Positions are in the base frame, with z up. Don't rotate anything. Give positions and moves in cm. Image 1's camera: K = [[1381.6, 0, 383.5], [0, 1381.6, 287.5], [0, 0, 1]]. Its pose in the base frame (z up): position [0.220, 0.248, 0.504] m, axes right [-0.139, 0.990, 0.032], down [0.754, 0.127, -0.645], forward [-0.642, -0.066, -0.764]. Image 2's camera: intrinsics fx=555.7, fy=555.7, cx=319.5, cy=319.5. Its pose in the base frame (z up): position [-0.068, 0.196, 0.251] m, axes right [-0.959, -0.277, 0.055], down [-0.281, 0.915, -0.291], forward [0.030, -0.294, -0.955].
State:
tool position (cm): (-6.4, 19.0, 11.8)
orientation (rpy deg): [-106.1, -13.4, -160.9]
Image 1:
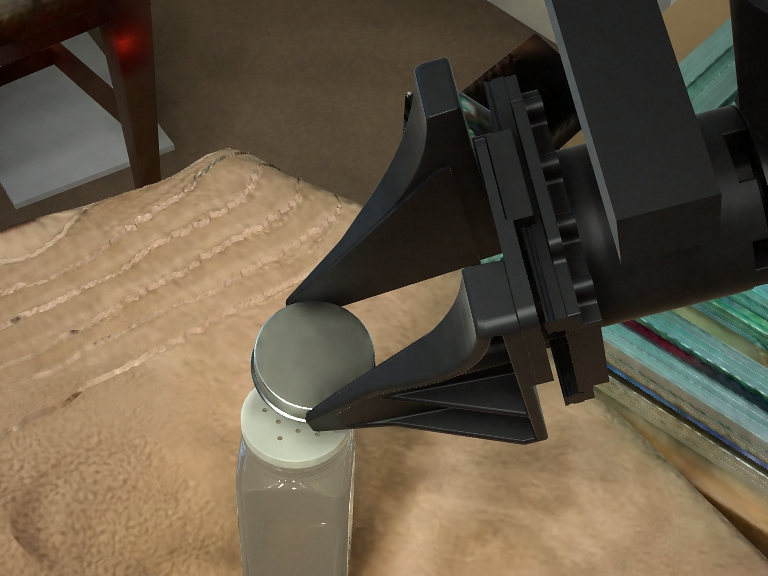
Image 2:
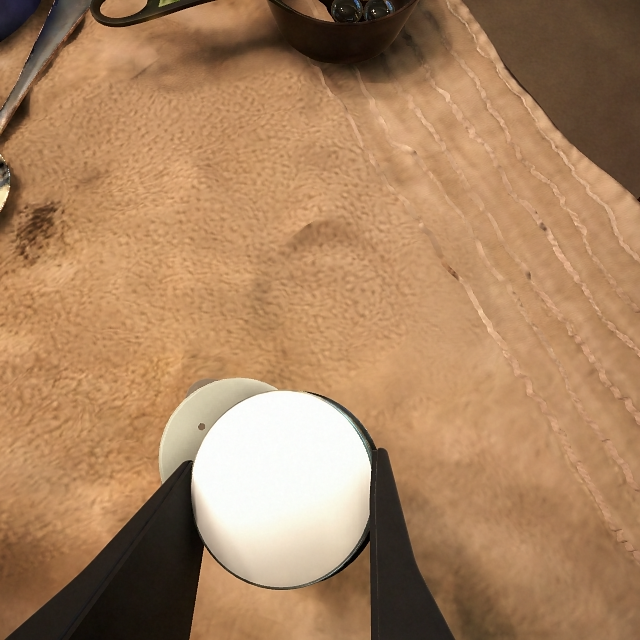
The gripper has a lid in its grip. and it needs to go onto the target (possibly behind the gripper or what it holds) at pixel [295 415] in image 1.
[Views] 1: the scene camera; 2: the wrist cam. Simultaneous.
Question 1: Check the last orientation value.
[-106.1, -13.4, -160.9]
